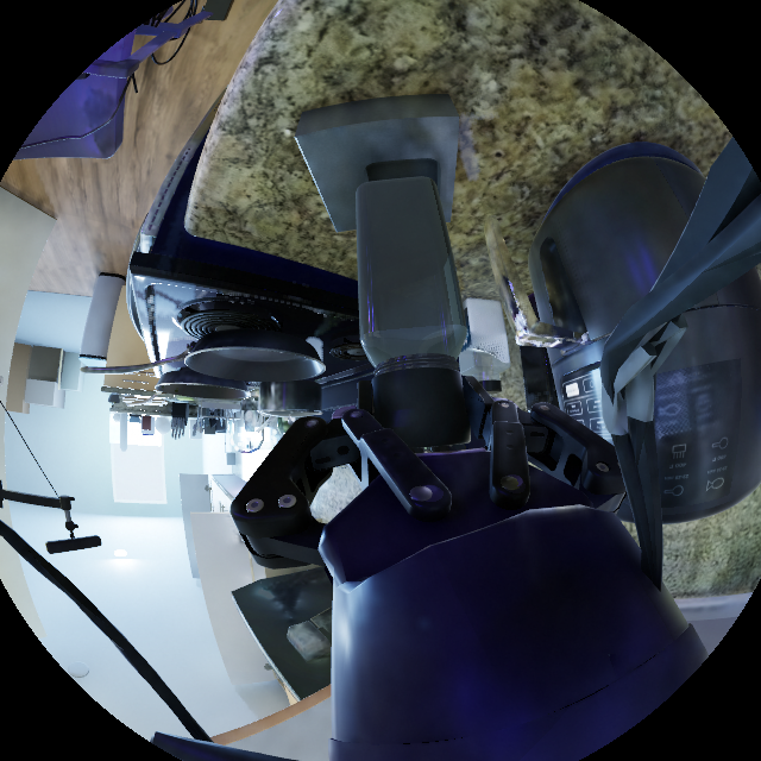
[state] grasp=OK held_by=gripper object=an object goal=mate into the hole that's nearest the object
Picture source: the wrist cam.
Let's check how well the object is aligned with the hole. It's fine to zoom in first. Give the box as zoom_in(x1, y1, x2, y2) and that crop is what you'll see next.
zoom_in(130, 50, 550, 470)
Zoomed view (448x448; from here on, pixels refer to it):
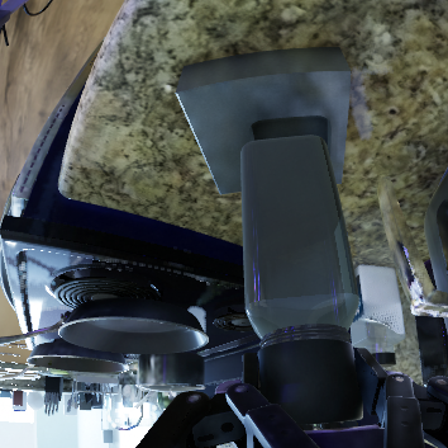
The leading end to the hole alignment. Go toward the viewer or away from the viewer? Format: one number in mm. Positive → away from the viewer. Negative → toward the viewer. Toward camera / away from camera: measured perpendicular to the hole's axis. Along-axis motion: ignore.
4
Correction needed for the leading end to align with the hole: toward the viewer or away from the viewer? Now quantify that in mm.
4 mm away
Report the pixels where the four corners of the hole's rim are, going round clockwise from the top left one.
(246, 122), (332, 115), (329, 168), (259, 173)
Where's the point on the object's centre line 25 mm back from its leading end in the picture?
(289, 188)
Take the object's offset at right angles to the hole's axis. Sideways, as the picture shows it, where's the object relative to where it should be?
Too far left
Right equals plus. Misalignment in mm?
-6 mm
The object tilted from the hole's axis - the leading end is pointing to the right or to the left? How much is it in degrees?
2 deg left
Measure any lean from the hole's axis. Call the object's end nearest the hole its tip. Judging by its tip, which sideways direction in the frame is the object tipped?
Left
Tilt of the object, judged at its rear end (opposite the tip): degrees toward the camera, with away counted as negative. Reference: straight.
2°
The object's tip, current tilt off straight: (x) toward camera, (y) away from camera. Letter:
y
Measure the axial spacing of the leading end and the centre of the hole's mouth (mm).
24
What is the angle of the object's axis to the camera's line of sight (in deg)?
44
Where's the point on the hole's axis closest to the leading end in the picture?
(294, 166)
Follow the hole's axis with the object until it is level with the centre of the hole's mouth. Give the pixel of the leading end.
(283, 142)
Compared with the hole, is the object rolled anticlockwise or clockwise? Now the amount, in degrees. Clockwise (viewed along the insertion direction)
1 deg clockwise
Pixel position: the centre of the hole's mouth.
(292, 145)
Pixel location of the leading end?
(285, 163)
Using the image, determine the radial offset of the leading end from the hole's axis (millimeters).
7
